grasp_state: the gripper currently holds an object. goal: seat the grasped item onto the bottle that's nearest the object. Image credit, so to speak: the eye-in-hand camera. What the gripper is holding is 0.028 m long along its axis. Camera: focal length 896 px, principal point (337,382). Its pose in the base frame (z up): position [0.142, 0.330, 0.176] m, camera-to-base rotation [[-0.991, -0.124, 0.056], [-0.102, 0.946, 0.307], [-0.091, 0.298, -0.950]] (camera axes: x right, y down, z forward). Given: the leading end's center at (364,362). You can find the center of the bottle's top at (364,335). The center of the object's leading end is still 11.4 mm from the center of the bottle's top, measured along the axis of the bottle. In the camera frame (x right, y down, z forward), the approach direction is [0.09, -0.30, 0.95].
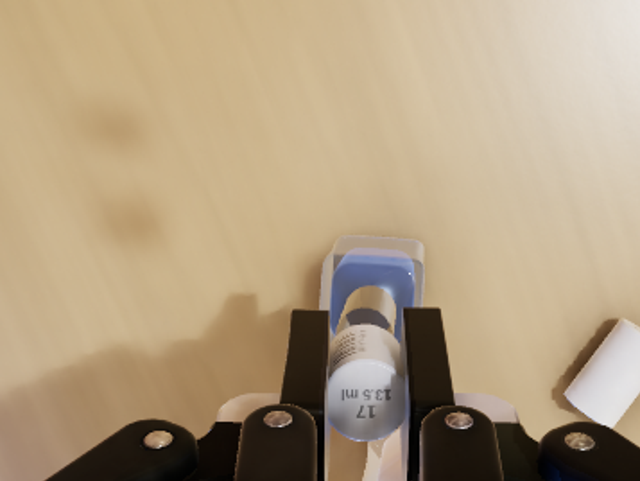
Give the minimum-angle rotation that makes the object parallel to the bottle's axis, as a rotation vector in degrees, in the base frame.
[-1, 4, 0]
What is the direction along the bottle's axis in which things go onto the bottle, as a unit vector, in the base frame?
[0.00, 0.00, -1.00]
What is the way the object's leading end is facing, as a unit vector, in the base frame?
[0.07, 0.02, -1.00]
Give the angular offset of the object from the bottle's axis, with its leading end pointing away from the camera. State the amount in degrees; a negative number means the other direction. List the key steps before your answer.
Leading end at (364,362)
20 mm back along its center line: (365,389)
If it were straight, that would be at (358,390)
The difference has a component of 2.3 px towards the camera
At about 4.83 px/mm, that's 2.3 / 4.83 = 0.5 mm
Its back end leans asin(0.5 / 20) = 1° that way, so its leading end points away from the camera
=> +1
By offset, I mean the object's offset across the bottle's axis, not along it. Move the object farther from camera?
No
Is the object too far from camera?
Yes
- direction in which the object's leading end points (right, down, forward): [0.02, -0.29, 0.96]
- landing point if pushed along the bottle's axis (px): (367,348)
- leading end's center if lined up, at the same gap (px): (361,348)
